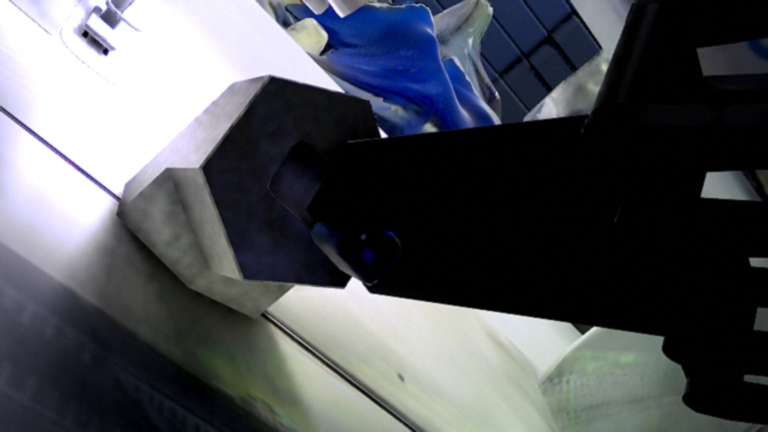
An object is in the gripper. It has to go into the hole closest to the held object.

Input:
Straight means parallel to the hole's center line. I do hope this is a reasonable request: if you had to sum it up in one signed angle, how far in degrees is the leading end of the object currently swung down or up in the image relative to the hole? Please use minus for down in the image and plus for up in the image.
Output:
+9°
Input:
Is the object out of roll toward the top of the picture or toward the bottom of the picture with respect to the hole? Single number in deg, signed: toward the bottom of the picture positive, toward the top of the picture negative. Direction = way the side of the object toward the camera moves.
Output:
-5
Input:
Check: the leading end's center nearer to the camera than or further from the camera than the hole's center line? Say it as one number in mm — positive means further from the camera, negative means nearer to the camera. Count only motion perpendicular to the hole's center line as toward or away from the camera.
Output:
3.4
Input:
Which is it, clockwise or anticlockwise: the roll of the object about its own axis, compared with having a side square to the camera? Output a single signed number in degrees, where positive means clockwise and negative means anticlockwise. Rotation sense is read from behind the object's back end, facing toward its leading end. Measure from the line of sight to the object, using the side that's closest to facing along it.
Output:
19
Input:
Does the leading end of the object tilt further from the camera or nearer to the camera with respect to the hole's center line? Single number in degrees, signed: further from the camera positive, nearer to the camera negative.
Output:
1
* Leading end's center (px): (343, 234)
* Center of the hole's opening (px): (309, 186)
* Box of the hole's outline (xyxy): [262, 134, 353, 236]
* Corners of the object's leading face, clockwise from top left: (341, 192), (379, 236), (344, 275), (304, 232)
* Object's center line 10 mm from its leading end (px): (362, 244)
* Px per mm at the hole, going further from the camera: 3.3
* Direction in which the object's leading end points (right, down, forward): [-0.52, -0.21, 0.83]
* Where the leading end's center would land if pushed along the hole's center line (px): (316, 230)
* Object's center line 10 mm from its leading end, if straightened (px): (364, 237)
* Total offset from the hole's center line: 12.2 mm
